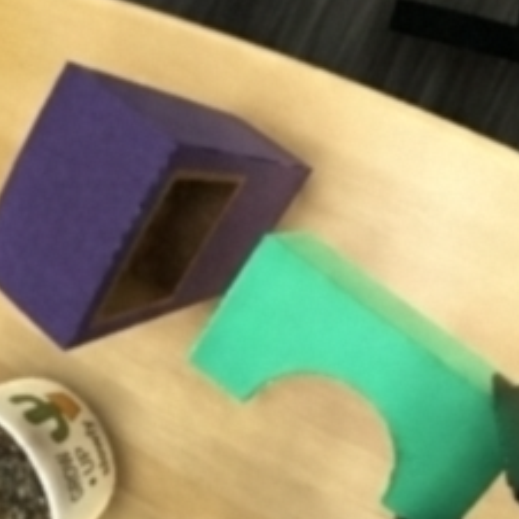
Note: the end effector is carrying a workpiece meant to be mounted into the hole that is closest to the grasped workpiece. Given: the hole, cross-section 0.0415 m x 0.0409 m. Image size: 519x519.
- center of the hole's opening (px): (172, 245)
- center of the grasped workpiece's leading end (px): (250, 289)
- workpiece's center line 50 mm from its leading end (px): (408, 407)
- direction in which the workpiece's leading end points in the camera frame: [-0.81, -0.59, 0.02]
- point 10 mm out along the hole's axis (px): (200, 267)
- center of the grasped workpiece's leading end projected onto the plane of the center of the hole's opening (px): (176, 232)
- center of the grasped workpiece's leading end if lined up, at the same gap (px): (245, 302)
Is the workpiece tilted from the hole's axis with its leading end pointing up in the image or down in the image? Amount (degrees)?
0 degrees
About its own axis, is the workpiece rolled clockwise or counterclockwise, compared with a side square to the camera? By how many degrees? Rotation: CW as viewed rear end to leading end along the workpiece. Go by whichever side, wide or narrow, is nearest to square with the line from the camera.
counterclockwise, 17 degrees
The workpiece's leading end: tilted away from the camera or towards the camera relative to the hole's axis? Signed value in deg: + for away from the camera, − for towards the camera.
0
